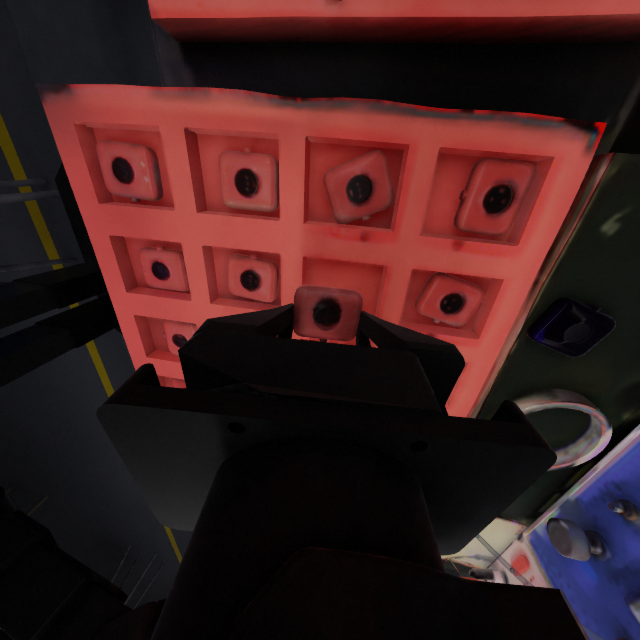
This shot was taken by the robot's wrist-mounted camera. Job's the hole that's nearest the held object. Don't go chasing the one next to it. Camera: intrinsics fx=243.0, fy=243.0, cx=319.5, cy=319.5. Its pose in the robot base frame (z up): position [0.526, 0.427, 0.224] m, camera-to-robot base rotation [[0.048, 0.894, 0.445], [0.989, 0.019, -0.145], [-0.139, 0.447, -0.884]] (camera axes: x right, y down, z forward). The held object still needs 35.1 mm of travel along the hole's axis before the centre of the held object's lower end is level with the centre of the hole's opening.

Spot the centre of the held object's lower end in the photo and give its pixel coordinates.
(326, 311)
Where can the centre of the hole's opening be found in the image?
(341, 292)
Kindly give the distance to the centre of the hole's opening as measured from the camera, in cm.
18.6 cm
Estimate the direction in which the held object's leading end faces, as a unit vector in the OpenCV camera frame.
[0.05, -0.51, 0.86]
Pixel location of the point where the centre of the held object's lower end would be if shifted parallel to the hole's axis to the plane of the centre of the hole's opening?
(332, 292)
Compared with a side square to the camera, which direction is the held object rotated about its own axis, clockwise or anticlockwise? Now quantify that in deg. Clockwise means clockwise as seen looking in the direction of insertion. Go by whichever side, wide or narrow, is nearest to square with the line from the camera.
Clockwise, 4°
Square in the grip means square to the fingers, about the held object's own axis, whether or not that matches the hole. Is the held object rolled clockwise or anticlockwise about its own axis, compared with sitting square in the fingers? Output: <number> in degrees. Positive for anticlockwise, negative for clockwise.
0
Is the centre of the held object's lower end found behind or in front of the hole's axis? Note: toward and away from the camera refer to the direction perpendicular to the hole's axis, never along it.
Behind
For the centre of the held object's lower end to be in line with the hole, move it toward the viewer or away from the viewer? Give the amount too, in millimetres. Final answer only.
Toward, 1.4 mm
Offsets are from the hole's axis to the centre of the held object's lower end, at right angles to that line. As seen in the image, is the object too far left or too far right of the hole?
Too far left
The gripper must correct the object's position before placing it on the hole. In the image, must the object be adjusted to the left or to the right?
To the right
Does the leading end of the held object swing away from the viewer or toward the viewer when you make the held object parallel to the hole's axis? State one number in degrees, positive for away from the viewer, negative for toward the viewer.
3
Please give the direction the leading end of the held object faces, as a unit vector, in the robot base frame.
[-0.07, -0.09, -0.99]
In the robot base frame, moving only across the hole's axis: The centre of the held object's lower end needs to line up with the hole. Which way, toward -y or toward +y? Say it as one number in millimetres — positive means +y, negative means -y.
7.0
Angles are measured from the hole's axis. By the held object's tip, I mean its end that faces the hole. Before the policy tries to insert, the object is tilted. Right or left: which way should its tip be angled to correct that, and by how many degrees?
Right, 6 degrees
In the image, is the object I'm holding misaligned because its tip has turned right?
No
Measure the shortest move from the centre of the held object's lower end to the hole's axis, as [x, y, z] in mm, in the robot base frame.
[0.2, 7.0, 0.0]
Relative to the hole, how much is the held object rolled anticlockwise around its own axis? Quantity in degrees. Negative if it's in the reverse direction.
-1
